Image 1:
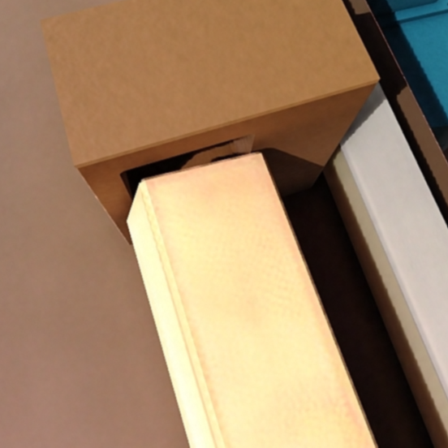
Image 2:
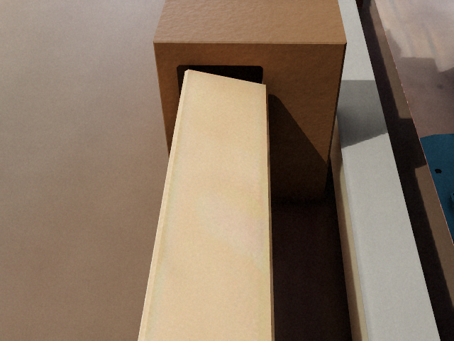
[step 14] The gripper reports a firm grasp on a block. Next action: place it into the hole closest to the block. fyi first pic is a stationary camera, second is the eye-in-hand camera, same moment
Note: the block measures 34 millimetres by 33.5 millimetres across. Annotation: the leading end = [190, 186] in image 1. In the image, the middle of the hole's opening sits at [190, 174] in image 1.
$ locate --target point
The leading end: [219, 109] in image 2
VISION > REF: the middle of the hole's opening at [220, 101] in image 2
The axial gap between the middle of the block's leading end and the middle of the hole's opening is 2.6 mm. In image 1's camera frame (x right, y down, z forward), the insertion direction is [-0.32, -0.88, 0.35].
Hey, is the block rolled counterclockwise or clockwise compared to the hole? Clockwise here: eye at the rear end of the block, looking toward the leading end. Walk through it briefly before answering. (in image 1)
Across its leading end, its midline runs from [131, 201] to [245, 172]
Matched to the hole, that would run from [131, 205] to [247, 168]
So it's rolled about 13° clockwise
Final answer: Clockwise

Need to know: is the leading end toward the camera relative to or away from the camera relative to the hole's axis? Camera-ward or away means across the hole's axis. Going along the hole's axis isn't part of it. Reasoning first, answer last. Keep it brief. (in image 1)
Image 1: leading end at [190, 186], hole at [190, 174]
Image 2: leading end at [219, 109], hole at [220, 101]
Let g be the gap along the axis, d the offset away from image 1's camera, and s the offset to the right in image 1
s ≈ -0.8 mm
In image 1 it looks 3.1 mm out along the axis: 0.95 g + 0.31 d = 3.1
In image 2 it looks 3.2 mm out along the axis: 0.59 g + 0.79 d - 0.15 s = 3.2
Solving: g = 2.6 mm, d = 1.9 mm
Final answer: Away

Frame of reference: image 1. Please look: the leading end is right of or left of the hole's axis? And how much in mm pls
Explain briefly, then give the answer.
Leading end at [190, 186], hole at [190, 174]
Gap along the axis ≈ 2.6 mm
Pushed straight in, it lands at [188, 177]
Its miss has a component of 2.9 px left
Scale that way ≈ 3.65 px/mm
Offset = 2.9 / 3.65 = 0.8 mm
Final answer: Left, 0.8 mm

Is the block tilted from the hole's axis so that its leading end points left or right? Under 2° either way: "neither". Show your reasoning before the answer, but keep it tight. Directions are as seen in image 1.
Leading end at [190, 186]
50 mm back along its center line: [252, 373]
If it were straight, that would be at [250, 374]
The difference has a component of 2.8 px right
At about 4.13 px/mm, that's 2.8 / 4.13 = 0.7 mm
Its rear end leans asin(0.7 / 50) = 1° that way, so its leading end points left
Final answer: neither

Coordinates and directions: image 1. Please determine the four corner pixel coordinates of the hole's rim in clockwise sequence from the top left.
[118, 172], [255, 132], [245, 176], [136, 209]

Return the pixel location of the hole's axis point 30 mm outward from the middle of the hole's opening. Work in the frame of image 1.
[224, 282]

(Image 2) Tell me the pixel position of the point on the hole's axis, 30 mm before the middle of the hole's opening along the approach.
[215, 148]

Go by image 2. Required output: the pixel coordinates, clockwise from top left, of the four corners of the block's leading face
[185, 67], [268, 84], [248, 146], [173, 132]

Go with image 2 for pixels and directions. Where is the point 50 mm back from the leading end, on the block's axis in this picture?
[211, 197]

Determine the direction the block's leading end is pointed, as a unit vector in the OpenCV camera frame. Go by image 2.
[0.04, -0.70, 0.71]

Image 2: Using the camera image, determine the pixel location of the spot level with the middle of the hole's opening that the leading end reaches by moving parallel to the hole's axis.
[219, 105]

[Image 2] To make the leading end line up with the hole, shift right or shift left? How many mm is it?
Right, 0.4 mm

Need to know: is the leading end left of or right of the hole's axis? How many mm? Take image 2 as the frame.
Left, 0.4 mm
